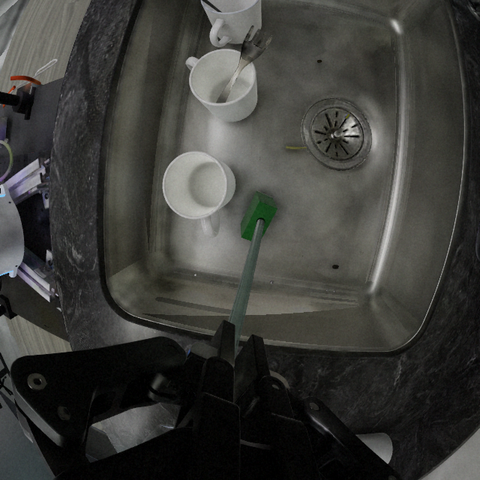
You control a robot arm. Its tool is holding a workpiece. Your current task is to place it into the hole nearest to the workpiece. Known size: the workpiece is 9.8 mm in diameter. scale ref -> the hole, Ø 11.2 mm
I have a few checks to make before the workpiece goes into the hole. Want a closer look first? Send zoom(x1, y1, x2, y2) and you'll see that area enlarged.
zoom(200, 170, 300, 270)
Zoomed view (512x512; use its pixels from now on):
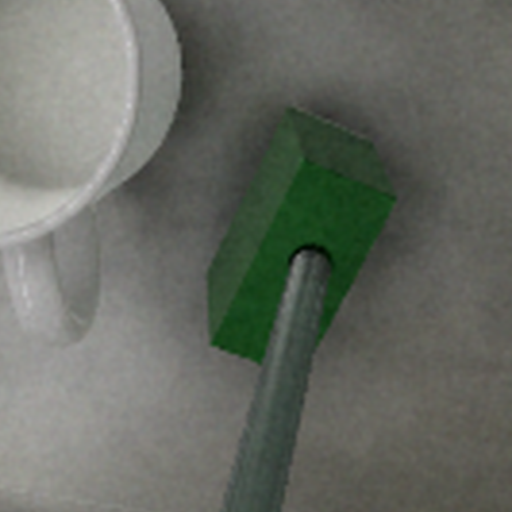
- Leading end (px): (310, 269)
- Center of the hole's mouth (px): (310, 264)
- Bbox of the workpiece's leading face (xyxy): [290, 250, 330, 288]
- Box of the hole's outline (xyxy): [288, 243, 333, 285]
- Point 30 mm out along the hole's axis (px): (323, 320)
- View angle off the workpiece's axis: 22°
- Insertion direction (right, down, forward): [-0.02, -0.48, 0.88]
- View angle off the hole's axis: 25°
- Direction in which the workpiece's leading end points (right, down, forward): [0.17, -0.44, 0.88]
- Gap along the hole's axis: 3 mm
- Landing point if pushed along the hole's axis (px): (308, 265)
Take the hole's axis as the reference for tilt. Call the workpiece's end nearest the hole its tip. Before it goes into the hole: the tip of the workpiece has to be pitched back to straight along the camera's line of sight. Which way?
Toward the lens
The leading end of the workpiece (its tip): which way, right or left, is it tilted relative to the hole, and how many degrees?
Right, 10°
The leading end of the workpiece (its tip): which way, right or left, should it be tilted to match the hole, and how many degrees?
Left, 10°
